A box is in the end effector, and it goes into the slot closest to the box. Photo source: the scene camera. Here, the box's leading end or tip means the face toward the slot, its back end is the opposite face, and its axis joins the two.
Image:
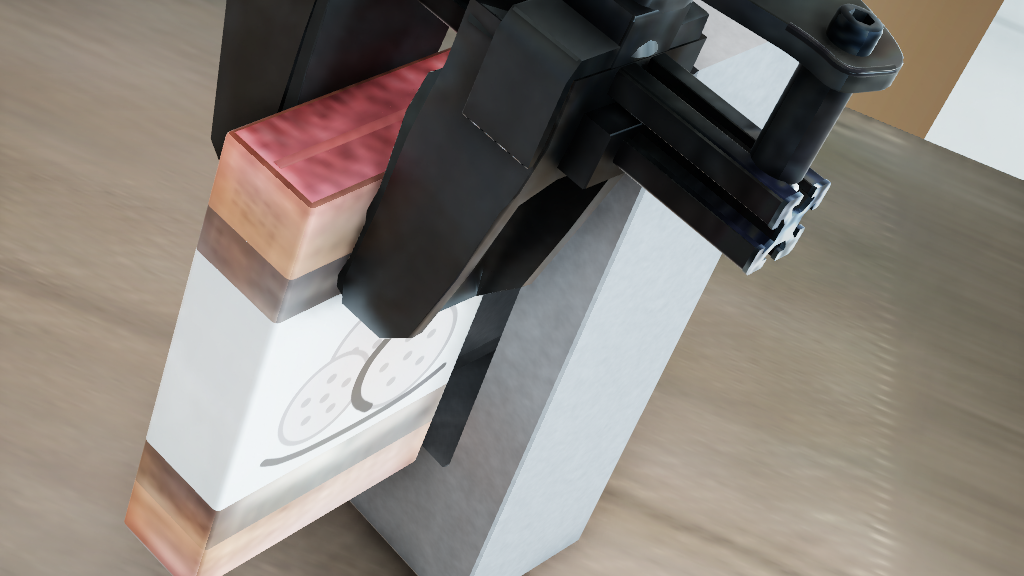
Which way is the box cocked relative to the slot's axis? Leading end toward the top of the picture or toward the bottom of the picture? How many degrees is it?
up, 1.4 deg

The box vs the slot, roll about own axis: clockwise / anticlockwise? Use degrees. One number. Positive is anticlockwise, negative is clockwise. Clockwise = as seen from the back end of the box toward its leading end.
0.2

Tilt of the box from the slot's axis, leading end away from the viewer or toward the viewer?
away

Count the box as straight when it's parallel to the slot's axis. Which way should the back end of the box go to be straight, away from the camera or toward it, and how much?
Away from the camera, 3.7 degrees.

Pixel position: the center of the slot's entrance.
(474, 272)

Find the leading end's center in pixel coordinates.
(447, 266)

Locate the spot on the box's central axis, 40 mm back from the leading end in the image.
(243, 367)

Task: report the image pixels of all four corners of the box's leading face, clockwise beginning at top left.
(484, 31), (566, 98), (414, 466), (349, 402)

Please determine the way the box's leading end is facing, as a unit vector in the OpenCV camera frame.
[0.65, -0.34, 0.68]

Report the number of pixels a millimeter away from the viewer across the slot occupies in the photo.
4.2

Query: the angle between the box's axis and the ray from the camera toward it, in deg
48.7 deg

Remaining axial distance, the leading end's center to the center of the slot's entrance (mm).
4.0 mm

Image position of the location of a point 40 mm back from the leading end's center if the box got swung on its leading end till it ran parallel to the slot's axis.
(230, 365)

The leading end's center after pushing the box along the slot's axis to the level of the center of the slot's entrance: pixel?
(466, 257)

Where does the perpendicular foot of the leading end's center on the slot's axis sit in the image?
(455, 281)
